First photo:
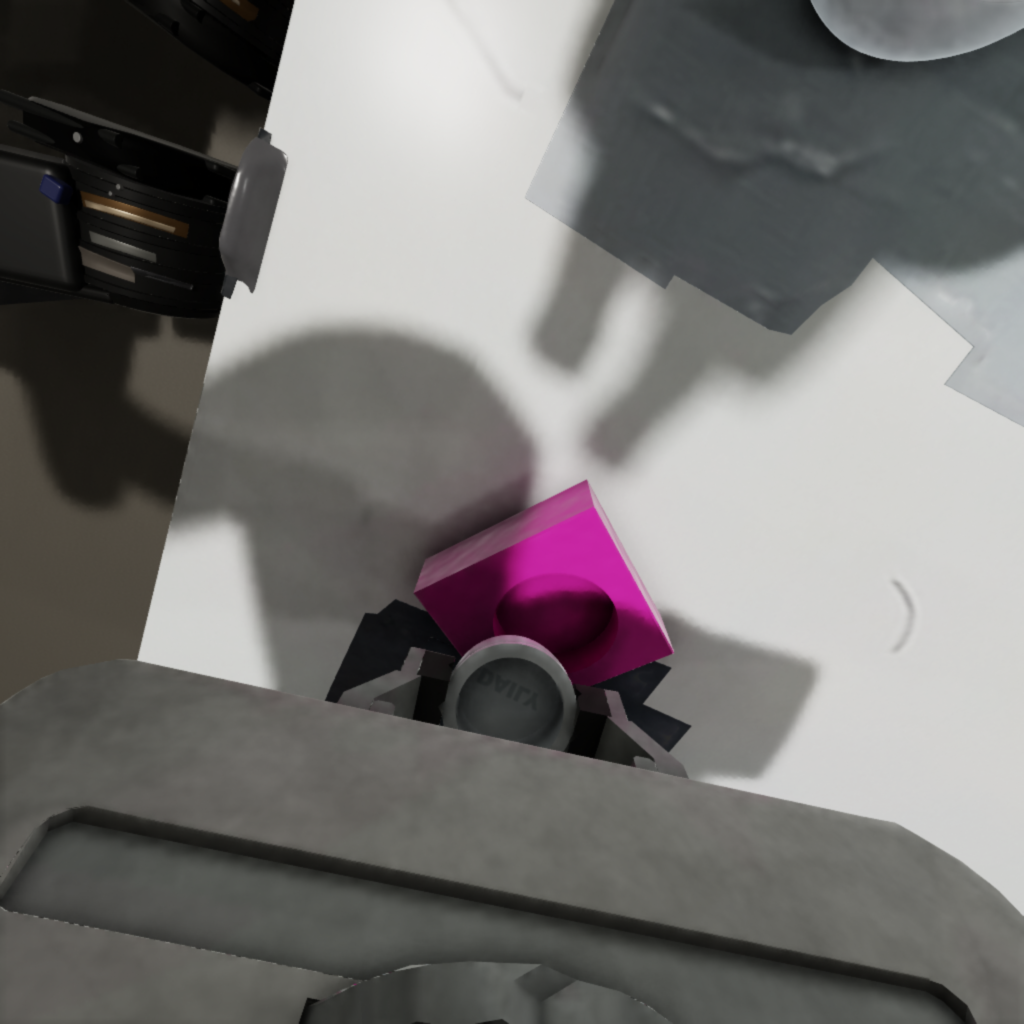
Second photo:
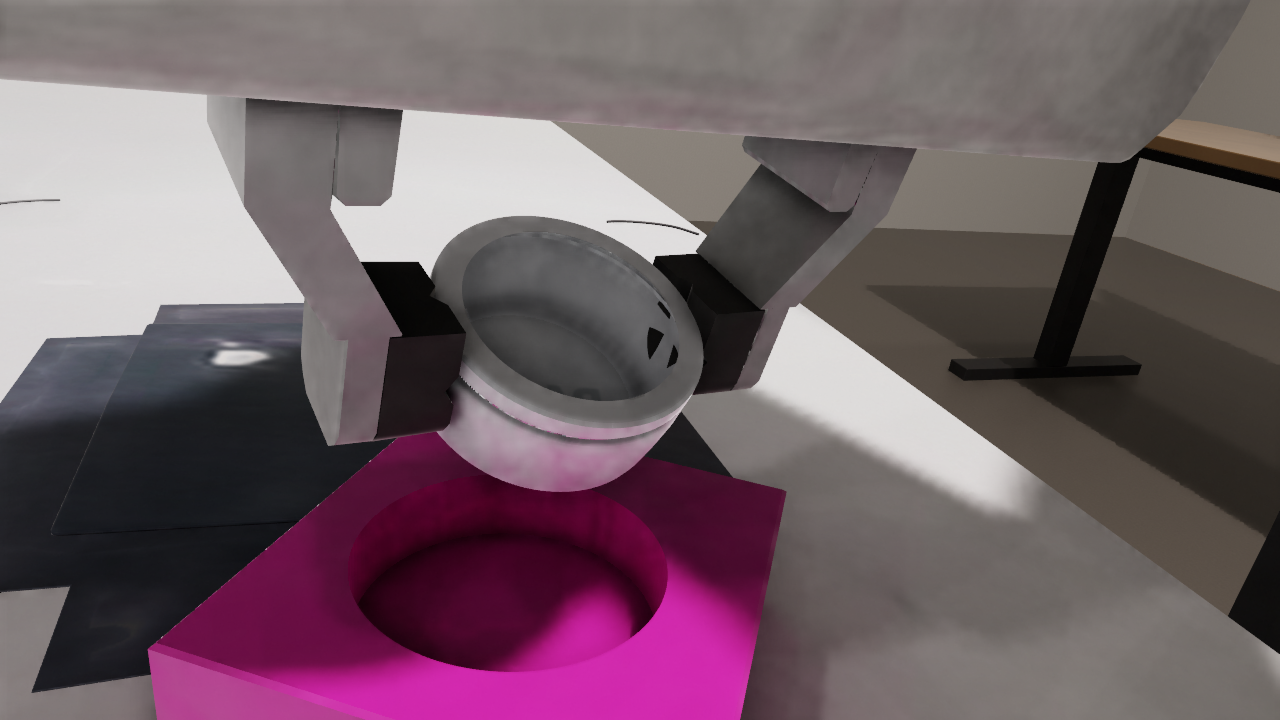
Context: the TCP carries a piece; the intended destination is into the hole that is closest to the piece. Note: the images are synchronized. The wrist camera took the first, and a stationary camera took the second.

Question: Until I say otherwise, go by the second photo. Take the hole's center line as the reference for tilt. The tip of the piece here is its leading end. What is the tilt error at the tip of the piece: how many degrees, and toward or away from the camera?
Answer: 23.2° away from the camera

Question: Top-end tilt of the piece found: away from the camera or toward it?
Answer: The top end is tilted 23.2° toward the camera.

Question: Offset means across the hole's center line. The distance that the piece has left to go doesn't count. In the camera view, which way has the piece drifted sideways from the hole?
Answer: To the right

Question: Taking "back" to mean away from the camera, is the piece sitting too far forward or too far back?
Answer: too far back

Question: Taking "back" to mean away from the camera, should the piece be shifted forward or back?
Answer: forward

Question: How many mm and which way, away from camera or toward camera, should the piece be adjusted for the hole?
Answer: 22.6 mm toward the camera.

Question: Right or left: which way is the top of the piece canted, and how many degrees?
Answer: Right, 14.0 degrees

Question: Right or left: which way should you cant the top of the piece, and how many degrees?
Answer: Left, 14.0 degrees
